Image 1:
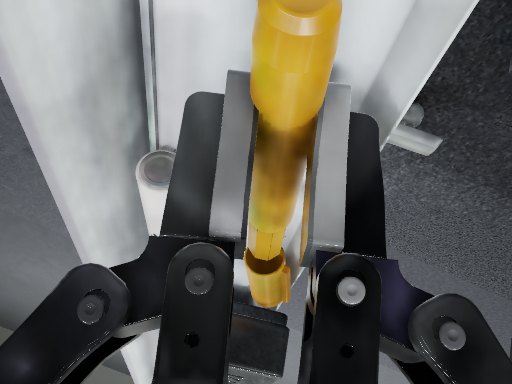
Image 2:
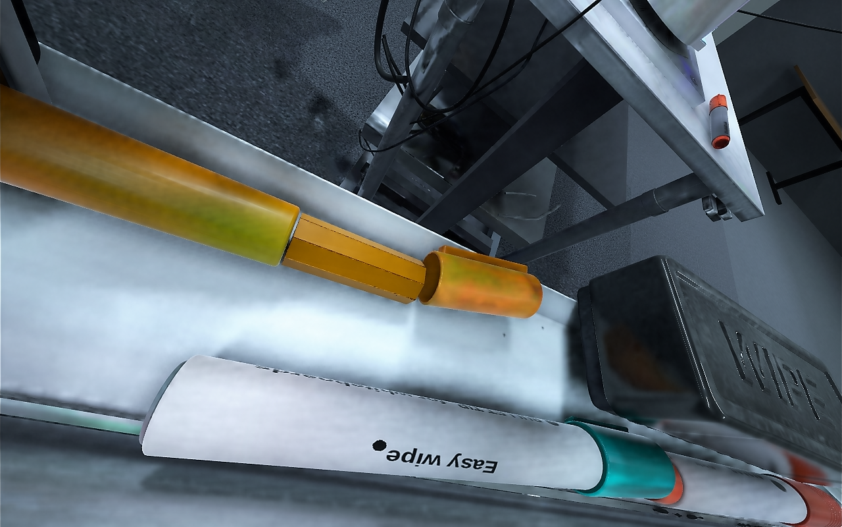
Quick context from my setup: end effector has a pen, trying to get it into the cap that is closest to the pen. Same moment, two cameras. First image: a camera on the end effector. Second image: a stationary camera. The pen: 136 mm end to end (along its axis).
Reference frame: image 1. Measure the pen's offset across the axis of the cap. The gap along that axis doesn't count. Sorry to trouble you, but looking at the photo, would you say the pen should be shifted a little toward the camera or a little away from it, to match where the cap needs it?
toward

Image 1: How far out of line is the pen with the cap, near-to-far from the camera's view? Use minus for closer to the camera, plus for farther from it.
+4.2 mm

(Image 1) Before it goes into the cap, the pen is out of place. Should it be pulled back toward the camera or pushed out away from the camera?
Pulled back

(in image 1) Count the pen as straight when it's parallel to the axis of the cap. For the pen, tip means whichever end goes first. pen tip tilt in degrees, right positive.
-4

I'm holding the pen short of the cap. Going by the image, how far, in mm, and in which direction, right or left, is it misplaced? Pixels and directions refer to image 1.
0.7 mm, right

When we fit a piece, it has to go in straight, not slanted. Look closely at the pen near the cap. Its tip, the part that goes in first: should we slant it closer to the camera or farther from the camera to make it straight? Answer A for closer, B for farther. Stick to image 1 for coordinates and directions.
A
